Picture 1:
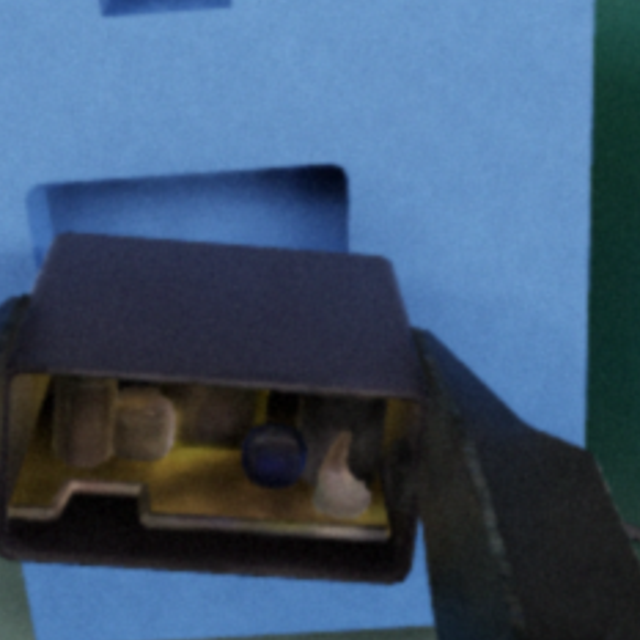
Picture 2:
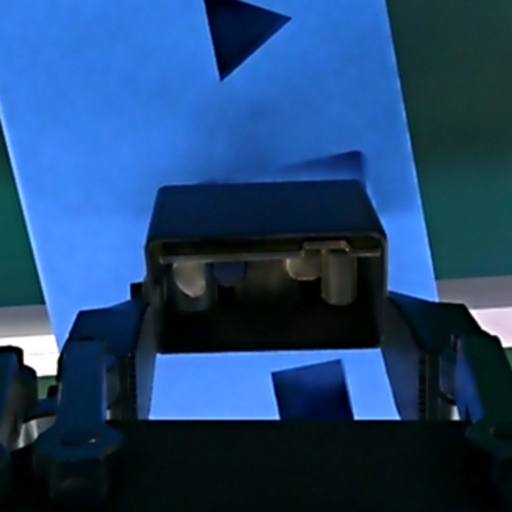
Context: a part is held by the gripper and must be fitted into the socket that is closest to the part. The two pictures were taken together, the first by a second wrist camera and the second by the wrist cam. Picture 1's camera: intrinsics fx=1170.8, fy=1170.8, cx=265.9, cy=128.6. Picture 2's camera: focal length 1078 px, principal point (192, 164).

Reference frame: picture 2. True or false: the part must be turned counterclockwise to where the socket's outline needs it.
True
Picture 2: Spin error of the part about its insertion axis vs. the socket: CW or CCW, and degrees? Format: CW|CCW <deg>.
CW 10
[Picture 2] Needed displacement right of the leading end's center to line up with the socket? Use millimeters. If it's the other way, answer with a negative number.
4.9
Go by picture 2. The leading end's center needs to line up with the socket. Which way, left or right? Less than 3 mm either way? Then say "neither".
Right
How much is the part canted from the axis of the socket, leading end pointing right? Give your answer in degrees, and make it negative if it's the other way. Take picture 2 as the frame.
1
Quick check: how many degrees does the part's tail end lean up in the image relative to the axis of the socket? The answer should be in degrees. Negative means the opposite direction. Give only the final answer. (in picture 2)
-4
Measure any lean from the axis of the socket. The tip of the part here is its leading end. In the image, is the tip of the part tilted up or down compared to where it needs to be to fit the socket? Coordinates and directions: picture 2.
up
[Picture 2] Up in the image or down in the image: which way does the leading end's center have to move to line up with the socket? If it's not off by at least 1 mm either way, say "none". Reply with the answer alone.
Down
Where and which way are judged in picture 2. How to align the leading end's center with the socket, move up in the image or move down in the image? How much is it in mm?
1.3 mm down
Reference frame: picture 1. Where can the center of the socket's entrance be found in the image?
(193, 253)
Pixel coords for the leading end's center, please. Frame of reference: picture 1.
(217, 322)
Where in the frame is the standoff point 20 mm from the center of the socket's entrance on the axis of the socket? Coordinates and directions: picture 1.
(184, 315)
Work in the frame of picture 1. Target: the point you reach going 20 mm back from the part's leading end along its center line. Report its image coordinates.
(214, 391)
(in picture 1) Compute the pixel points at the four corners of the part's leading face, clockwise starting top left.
(51, 226), (396, 252), (374, 412), (44, 389)
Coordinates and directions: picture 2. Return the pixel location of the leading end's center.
(261, 233)
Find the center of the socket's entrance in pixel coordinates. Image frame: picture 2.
(276, 220)
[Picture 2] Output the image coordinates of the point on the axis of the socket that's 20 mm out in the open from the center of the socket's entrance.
(282, 240)
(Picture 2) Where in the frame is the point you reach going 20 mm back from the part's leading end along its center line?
(263, 261)
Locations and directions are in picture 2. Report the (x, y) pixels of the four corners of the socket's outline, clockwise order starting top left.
(168, 188), (365, 148), (384, 252), (190, 291)
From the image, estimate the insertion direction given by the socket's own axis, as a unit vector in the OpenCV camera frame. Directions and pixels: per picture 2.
[0.02, -0.19, 0.98]
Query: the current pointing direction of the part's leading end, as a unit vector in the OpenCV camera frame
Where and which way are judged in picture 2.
[0.03, -0.25, 0.97]
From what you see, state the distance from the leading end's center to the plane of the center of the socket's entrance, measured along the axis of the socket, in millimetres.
18.4
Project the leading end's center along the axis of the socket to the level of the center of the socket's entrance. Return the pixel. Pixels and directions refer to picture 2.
(257, 215)
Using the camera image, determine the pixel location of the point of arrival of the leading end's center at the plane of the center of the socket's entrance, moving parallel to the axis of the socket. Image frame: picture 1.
(222, 264)
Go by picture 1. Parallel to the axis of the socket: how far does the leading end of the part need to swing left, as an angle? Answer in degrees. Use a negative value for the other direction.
-1
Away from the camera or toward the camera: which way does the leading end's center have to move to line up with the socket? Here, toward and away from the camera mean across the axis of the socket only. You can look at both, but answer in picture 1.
Toward
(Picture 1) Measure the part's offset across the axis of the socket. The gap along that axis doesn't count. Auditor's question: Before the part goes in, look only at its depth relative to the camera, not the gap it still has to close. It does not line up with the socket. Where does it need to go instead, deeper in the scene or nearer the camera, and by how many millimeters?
Nearer the camera, 1.4 mm
